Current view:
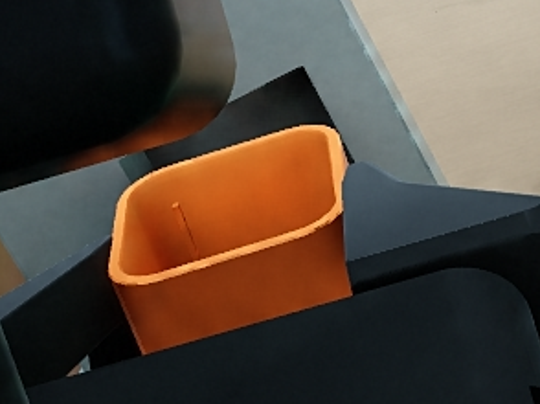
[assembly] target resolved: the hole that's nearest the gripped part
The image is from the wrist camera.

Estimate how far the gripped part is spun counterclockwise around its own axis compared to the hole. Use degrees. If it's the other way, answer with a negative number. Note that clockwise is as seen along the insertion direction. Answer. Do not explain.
-10
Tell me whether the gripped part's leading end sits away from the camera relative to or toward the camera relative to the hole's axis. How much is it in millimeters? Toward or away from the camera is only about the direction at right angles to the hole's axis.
2.1 mm toward
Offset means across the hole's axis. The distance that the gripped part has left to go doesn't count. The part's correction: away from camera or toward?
Away from the camera.
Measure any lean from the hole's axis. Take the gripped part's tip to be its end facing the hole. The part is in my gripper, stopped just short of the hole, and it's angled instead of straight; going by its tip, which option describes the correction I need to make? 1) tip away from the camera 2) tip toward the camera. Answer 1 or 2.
1
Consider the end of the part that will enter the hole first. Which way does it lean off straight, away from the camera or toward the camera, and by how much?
Toward the camera, 5°
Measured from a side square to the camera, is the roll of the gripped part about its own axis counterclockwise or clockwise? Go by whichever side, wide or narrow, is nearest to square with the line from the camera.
Counterclockwise
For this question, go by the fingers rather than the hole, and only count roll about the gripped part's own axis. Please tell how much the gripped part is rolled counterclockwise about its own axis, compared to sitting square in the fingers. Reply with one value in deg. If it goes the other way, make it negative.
+1
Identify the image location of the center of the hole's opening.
(263, 207)
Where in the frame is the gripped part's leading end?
(265, 250)
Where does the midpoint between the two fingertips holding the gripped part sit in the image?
(249, 240)
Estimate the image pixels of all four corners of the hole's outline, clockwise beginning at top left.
(117, 160), (302, 64), (405, 253), (227, 343)
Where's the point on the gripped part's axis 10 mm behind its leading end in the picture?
(267, 284)
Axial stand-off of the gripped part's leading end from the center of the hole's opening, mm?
22.1 mm
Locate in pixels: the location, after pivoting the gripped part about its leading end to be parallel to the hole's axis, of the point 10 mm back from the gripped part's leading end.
(267, 279)
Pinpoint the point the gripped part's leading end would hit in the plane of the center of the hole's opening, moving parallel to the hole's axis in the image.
(262, 195)
